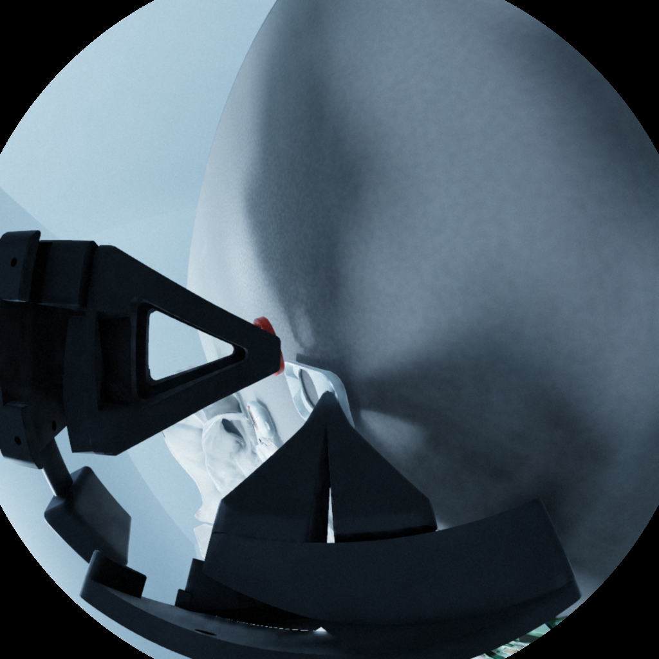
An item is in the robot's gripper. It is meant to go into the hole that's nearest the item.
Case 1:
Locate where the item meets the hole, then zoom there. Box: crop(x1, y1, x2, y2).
crop(180, 190, 490, 500)
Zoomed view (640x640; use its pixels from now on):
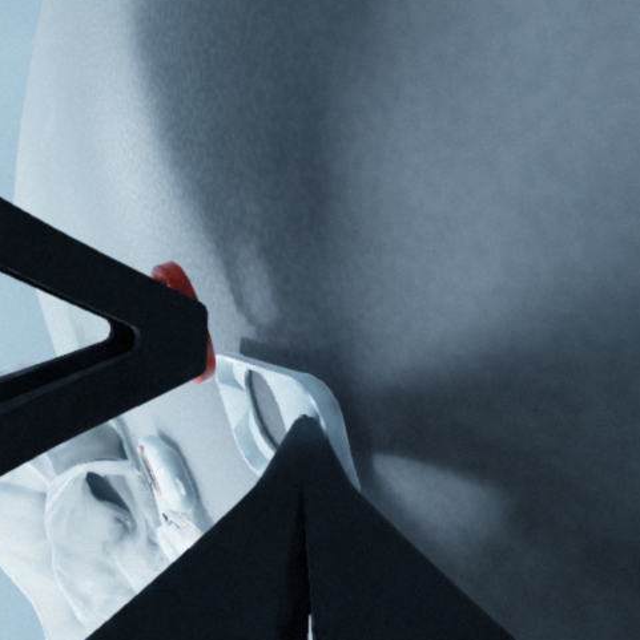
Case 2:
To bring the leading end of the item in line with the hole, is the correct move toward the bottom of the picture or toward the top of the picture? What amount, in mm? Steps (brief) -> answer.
Leading end at x=189, y=320, hole at x=272, y=433
Gap along the axis ≈ 8.9 mm
Pushed straight in, it lands at x=224, y=308
Its miss has a component of 135.2 px toward the top of the picture
Scale that way ≈ 4.28 px/mm
Offset = 135.2 / 4.28 = 31.6 mm
So: 31.6 mm down
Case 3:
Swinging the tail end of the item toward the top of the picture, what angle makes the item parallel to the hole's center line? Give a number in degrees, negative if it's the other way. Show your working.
Leading end at x=189, y=320
10 mm back along its center line: x=149, y=335
If it were straight, that would be at x=149, y=334
The difference has a component of 0.9 px toward the bottom of the picture
At about 4.5 px/mm, that's 0.9 / 4.5 = 0.2 mm
Its tail end leans asin(0.2 / 10) = 1° that way, so its leading end points toward the top of the picture
So: +1
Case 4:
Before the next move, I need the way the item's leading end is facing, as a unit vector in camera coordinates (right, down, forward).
[0.80, -0.31, 0.51]
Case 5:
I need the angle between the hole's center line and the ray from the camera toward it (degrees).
69
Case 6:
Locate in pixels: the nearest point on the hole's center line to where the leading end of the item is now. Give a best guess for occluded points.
x=240, y=448
